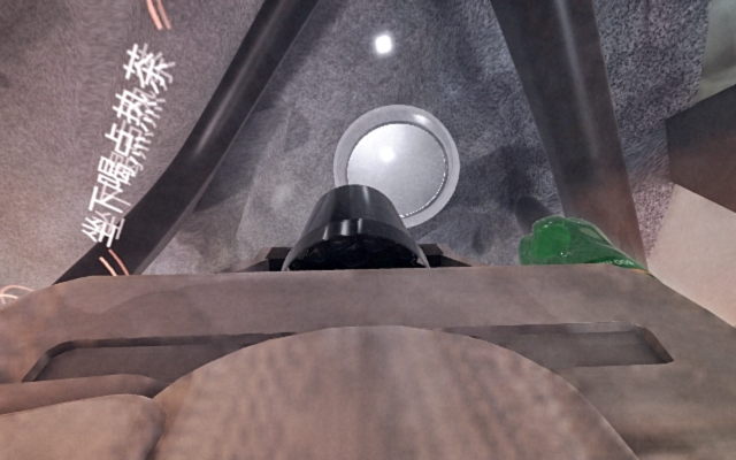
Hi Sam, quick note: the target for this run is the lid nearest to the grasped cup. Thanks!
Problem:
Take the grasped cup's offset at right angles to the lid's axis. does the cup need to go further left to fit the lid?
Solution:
no
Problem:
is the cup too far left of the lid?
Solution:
yes
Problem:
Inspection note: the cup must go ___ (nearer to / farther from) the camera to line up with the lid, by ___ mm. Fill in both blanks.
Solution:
Nearer to, 24.9 mm
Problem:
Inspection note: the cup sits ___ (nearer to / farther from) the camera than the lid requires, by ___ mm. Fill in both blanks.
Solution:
Farther from, 24.9 mm
